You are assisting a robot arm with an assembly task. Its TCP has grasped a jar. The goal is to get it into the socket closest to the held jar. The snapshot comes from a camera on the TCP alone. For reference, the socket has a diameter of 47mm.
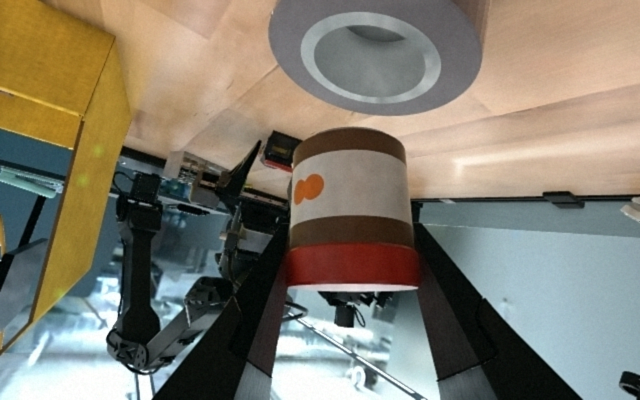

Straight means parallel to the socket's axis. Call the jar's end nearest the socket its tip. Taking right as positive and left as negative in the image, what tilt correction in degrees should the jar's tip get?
13°
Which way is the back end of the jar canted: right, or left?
It's canted right.
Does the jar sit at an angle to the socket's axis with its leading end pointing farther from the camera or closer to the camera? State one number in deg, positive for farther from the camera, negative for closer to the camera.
9
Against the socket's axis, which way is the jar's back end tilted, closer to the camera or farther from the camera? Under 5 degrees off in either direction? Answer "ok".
Closer
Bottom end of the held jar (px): (348, 154)
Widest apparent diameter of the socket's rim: 113 px
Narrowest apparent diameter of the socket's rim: 70 px
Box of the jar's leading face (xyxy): [295, 124, 403, 175]
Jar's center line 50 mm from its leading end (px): (351, 282)
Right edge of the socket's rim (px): (422, 78)
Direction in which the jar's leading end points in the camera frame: [0.01, -0.94, 0.33]
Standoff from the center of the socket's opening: 39.3 mm
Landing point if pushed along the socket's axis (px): (368, 67)
